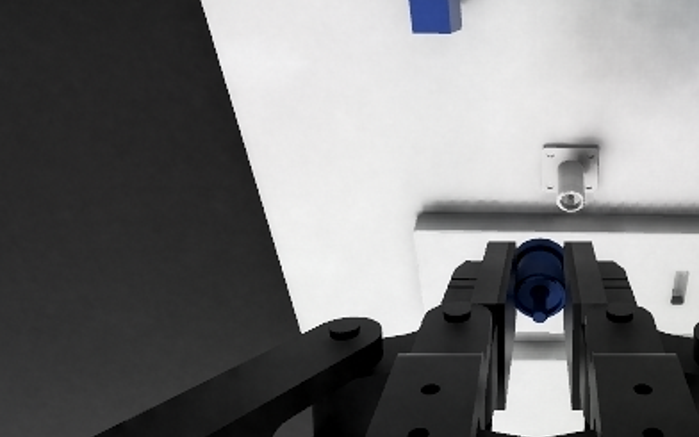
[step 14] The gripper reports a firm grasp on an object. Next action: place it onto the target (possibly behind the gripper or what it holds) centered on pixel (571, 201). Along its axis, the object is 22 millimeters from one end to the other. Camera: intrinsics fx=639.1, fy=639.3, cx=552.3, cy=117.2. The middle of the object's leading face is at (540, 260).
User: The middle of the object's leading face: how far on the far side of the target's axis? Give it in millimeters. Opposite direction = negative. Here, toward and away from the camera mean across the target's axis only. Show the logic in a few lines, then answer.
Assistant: Leading end at (540, 260), target at (571, 201)
Gap along the axis ≈ 26.7 mm
Pushed straight on, it lands at (541, 193)
Its miss has a component of 8.5 px toward the camera
Scale that way ≈ 2.64 px/mm
Offset = 8.5 / 2.64 = 3.2 mm
=> -3.2

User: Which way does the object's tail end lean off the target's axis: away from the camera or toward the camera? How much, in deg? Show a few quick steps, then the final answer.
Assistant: If it were straight, the object would be seen about 45° from end-on
It's seen about 35° from end-on
Its tail end leans 45 - 35 = 10° toward the camera, so its leading end points away from the camera
=> toward, 10°

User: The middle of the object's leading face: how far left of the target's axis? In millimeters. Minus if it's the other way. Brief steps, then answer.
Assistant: Leading end at (540, 260), target at (571, 201)
Gap along the axis ≈ 26.7 mm
Pushed straight on, it lands at (541, 193)
Its miss has a component of 29.4 px left
Scale that way ≈ 3.42 px/mm
Offset = 29.4 / 3.42 = 8.6 mm
=> 8.6
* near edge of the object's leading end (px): (539, 236)
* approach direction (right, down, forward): [0.00, -0.54, 0.84]
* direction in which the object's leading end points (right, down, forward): [-0.02, -0.39, 0.92]
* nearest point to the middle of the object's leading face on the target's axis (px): (573, 269)
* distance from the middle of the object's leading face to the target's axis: 9.2 mm
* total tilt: 10°
